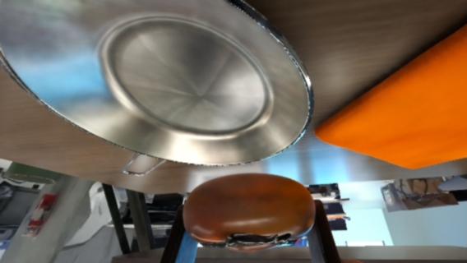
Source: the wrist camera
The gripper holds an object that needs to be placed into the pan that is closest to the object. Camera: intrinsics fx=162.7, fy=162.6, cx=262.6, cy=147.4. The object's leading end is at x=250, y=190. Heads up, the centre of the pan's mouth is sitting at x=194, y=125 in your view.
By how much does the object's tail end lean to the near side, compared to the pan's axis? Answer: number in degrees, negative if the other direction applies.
+5
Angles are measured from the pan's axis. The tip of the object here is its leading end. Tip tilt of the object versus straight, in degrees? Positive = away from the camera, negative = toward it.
+5°
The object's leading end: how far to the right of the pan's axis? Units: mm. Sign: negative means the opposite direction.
+35.4
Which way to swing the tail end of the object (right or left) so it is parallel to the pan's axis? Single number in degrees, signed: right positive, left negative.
0
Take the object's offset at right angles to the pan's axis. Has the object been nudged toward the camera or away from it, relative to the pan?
Away from it
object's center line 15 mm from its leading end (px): x=250, y=218
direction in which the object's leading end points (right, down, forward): [-0.04, -0.85, 0.53]
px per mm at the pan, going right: 1.8
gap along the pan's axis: 35.7 mm
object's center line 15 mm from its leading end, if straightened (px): x=250, y=218
